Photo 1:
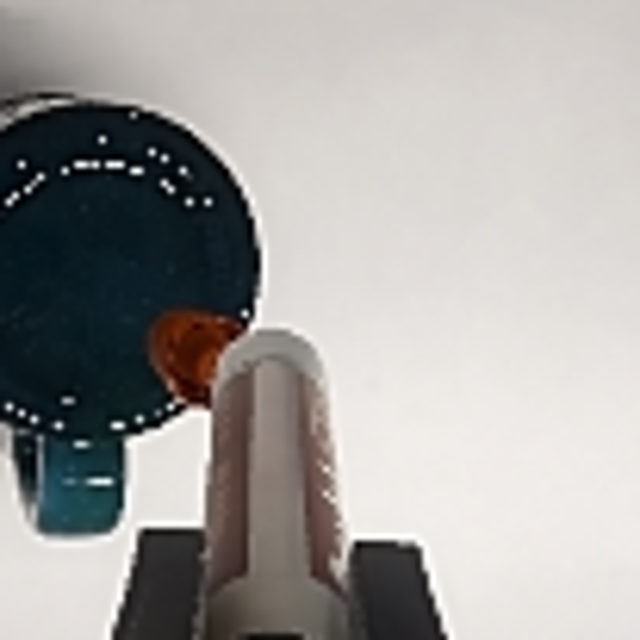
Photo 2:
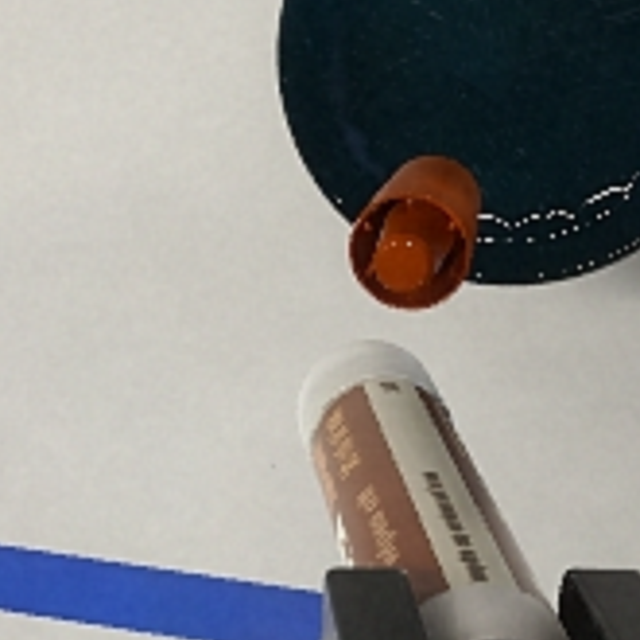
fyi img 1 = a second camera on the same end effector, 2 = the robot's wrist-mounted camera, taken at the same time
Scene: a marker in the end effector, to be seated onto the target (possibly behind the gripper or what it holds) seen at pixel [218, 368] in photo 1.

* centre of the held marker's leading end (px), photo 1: [271, 380]
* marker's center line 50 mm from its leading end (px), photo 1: [272, 515]
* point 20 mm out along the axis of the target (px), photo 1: [249, 389]
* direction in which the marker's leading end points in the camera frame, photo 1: [0.02, -0.22, 0.97]
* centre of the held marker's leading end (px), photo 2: [366, 406]
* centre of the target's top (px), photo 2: [402, 266]
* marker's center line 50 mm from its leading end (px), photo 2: [424, 547]
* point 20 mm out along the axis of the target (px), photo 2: [378, 318]
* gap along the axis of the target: 37.3 mm
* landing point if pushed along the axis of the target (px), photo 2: [412, 300]
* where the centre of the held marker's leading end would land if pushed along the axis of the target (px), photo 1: [210, 342]

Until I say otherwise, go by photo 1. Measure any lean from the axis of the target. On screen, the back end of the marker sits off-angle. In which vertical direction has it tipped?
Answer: Down

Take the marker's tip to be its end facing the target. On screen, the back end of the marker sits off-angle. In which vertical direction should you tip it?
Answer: Up

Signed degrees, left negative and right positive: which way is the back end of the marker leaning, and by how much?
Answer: -17°

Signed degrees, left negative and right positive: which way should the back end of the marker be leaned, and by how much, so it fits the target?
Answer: +17°

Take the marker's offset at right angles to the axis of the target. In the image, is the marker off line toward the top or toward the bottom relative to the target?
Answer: Toward the top

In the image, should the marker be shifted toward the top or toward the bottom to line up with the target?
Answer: Toward the bottom

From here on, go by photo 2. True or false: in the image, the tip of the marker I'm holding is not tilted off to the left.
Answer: False
